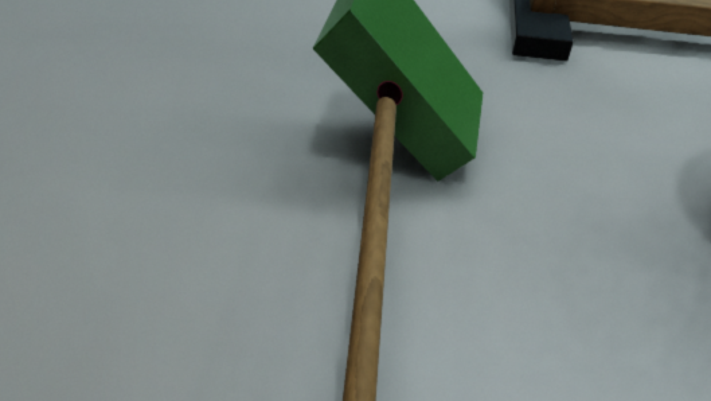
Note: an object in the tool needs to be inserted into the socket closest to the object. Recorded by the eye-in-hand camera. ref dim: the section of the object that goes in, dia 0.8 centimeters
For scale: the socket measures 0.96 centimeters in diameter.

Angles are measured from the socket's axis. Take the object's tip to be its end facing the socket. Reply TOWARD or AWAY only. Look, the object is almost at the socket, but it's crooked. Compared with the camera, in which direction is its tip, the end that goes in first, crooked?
AWAY
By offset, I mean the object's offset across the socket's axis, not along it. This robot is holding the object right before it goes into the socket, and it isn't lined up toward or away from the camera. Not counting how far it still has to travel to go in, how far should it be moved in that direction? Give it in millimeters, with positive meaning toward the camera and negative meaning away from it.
+2.9 mm
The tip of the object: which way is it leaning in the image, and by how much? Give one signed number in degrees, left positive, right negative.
6°
